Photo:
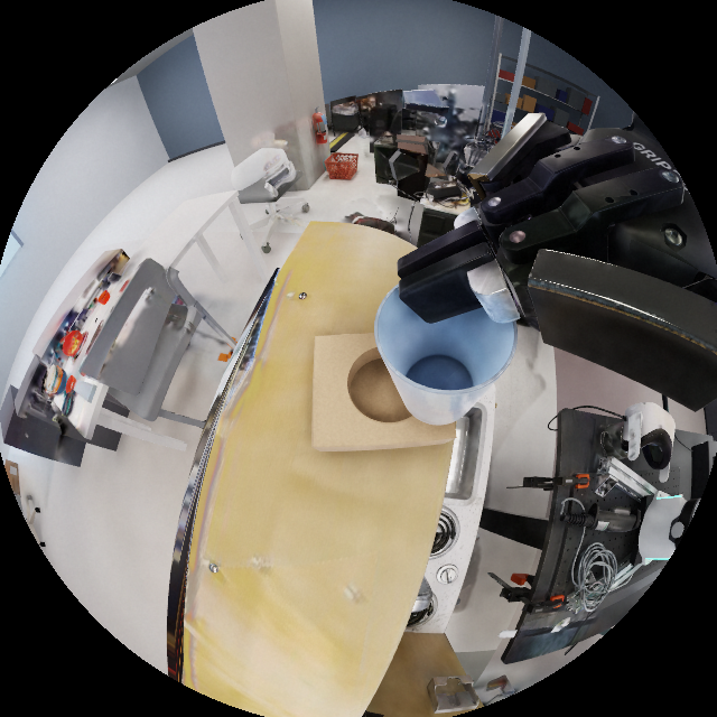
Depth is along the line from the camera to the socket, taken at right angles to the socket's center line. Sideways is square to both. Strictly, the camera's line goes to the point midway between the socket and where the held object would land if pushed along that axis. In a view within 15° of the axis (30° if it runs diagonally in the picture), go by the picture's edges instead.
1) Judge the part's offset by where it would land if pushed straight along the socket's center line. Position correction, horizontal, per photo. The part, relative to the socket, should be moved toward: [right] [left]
Left
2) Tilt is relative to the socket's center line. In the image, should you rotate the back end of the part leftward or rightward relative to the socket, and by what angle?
Rightward, 10.1°
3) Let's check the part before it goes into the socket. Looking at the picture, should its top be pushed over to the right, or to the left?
Right
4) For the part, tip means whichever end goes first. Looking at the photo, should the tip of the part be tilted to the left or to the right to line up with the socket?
To the left.
